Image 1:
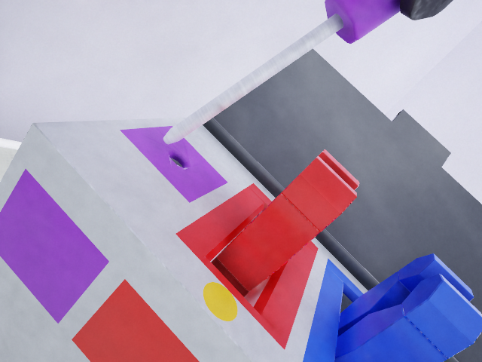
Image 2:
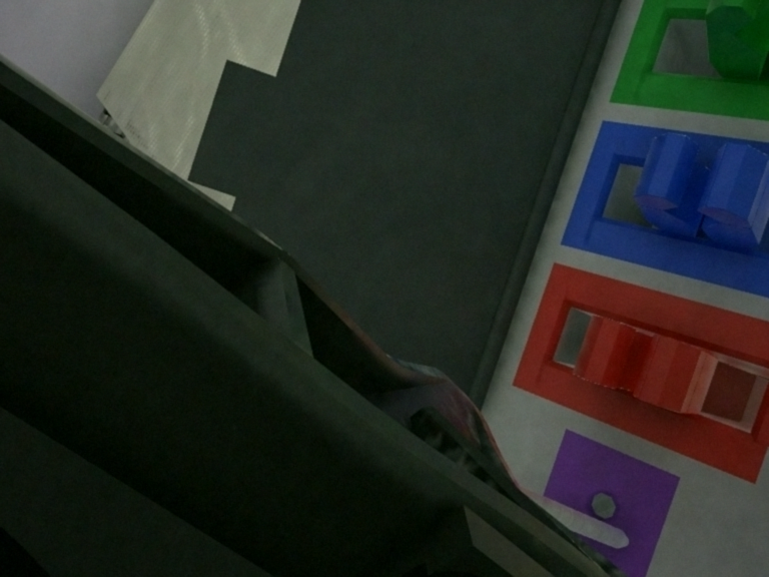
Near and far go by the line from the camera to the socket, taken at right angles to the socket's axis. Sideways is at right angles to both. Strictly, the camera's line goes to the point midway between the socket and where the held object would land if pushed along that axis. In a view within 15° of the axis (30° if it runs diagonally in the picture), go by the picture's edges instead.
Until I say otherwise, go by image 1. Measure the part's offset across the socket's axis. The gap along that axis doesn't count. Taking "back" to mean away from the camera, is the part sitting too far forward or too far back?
too far forward
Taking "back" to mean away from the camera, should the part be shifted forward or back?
back
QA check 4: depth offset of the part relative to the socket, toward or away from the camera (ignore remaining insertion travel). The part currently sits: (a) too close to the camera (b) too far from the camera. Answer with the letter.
a
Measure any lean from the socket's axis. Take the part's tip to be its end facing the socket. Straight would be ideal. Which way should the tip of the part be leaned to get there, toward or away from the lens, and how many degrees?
Away from the lens, 14°
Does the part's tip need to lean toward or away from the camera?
It needs to lean away from the camera.
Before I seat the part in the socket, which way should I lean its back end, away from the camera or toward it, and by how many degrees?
Toward the camera, by 14 degrees.
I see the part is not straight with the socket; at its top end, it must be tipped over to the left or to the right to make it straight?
It must be tipped to the left.
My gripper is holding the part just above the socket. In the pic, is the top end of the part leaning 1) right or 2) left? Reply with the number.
1
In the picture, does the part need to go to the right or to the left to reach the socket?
It needs to go to the right.
